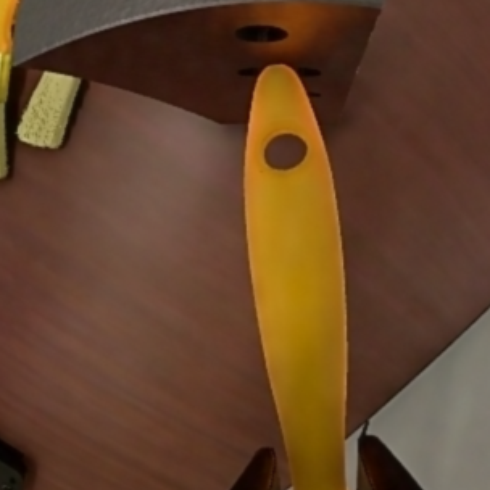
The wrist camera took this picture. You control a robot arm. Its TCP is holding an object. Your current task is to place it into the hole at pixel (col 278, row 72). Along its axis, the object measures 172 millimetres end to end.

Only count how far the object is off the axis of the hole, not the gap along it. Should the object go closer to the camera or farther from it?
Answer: Farther

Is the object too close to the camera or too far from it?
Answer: Too close

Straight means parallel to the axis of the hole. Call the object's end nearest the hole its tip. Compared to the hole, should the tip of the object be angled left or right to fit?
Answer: Right.

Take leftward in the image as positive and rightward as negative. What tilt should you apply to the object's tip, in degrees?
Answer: -8°

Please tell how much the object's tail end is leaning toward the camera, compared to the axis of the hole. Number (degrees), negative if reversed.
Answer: 10

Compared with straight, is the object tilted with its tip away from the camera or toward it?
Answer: It's tilted with its tip away from the camera.

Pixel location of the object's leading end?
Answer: (276, 66)

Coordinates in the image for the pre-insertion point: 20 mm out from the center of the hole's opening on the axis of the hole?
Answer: (272, 160)

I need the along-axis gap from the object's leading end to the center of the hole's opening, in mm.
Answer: 2

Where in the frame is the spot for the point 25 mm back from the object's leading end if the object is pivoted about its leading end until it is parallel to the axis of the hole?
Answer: (268, 194)

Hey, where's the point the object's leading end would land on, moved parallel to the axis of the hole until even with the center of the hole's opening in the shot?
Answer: (277, 57)

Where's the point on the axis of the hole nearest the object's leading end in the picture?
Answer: (277, 79)
